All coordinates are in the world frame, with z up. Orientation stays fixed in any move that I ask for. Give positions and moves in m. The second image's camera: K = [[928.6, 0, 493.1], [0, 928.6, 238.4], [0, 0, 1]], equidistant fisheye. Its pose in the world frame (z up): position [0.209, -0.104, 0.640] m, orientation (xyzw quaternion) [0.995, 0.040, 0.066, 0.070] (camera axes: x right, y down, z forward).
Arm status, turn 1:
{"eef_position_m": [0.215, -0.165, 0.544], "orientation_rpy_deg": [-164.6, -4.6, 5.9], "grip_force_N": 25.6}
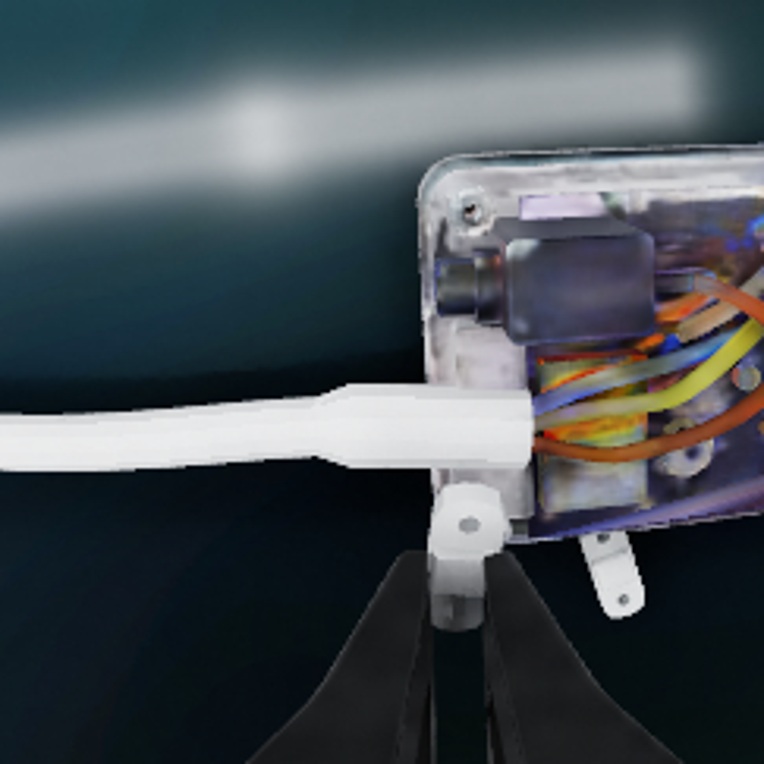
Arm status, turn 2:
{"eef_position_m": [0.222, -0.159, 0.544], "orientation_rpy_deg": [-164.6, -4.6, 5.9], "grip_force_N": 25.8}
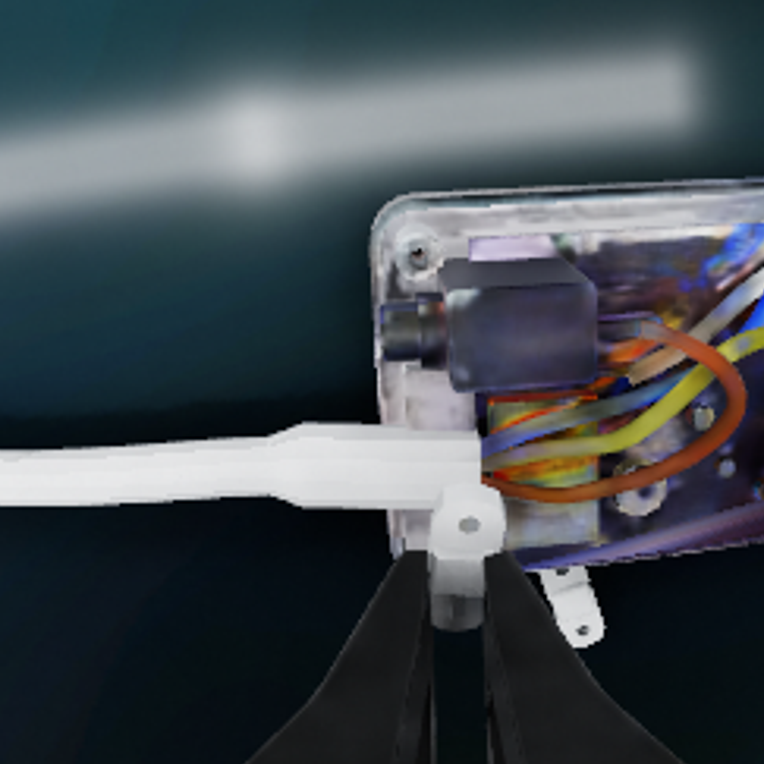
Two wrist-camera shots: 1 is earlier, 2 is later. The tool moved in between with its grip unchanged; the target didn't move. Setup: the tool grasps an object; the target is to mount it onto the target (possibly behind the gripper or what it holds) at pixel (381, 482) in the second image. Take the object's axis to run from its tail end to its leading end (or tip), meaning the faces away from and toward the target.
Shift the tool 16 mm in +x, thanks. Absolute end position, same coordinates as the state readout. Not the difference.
[0.238, -0.159, 0.544]

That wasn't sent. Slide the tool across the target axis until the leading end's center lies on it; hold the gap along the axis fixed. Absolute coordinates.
[0.213, -0.160, 0.544]

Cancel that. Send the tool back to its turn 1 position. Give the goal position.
[0.215, -0.165, 0.544]
